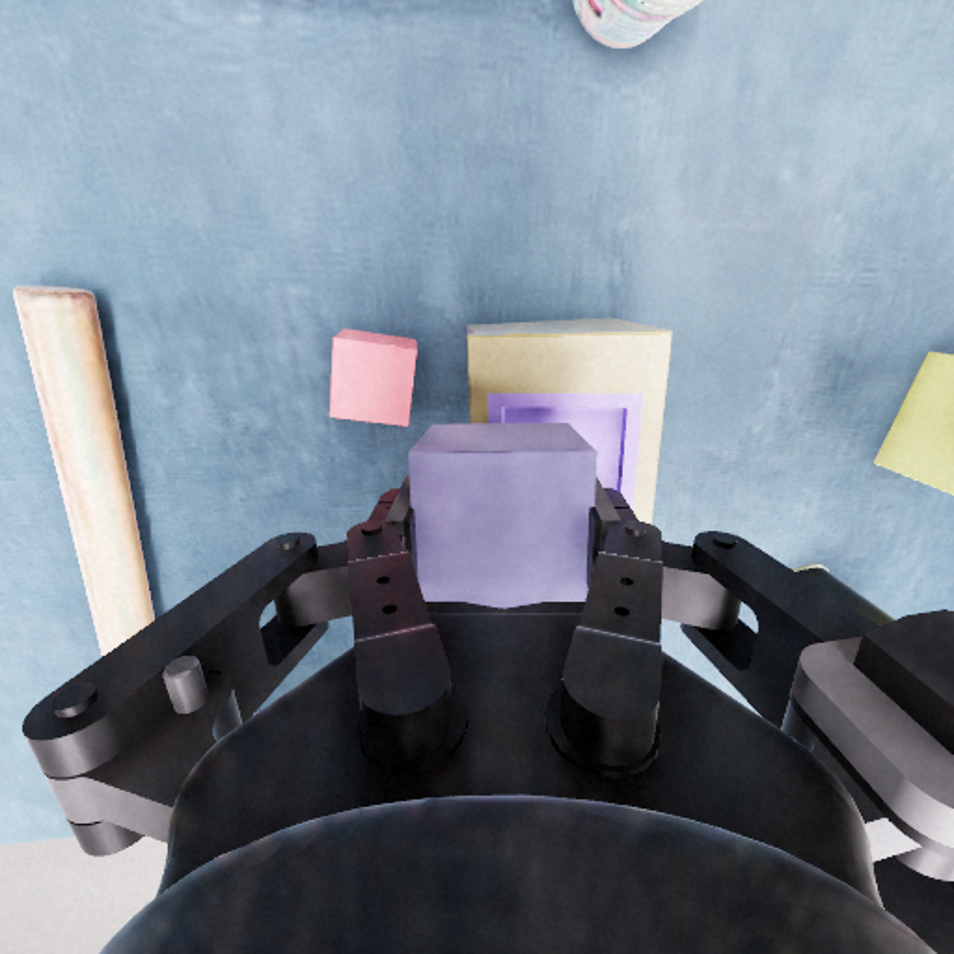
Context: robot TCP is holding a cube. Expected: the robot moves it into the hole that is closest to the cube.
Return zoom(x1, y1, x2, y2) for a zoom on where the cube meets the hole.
zoom(290, 260, 650, 620)
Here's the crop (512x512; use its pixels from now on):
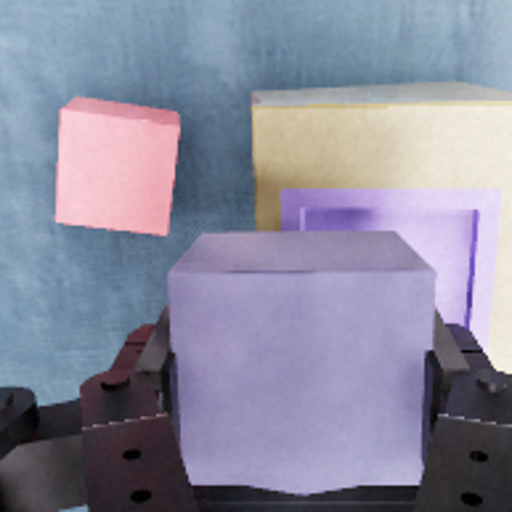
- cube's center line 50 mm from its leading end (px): [301, 397]
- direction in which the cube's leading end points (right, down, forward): [0.04, -0.26, 0.97]

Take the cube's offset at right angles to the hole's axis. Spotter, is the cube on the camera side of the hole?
No
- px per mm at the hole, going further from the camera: 3.2
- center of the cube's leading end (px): [298, 324]
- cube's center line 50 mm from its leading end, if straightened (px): [268, 418]
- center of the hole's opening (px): [385, 292]

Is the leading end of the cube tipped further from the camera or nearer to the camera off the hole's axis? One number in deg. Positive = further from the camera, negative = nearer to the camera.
+7

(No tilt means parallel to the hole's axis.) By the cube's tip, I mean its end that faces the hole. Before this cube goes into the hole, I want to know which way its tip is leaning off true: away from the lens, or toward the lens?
Away from the lens

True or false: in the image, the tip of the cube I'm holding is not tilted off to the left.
False

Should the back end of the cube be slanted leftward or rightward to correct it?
It should be slanted leftward.
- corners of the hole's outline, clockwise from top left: [299, 207], [479, 208], [466, 372], [301, 365]
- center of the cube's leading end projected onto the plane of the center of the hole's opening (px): [310, 289]
